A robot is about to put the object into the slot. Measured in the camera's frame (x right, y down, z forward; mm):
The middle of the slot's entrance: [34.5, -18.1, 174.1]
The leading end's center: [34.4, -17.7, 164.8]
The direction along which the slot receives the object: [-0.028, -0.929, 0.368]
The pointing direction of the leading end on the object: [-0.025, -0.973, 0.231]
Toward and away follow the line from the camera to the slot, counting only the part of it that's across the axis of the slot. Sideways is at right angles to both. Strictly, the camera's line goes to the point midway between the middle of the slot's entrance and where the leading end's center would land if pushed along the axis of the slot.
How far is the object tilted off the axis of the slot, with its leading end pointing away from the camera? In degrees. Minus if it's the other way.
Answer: -8

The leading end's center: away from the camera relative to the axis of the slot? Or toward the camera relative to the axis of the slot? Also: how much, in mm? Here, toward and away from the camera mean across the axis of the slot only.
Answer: Toward, 8.3 mm

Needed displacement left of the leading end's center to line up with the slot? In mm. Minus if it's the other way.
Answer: +1.7

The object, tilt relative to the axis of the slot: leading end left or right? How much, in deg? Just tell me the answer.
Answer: Right, 2°
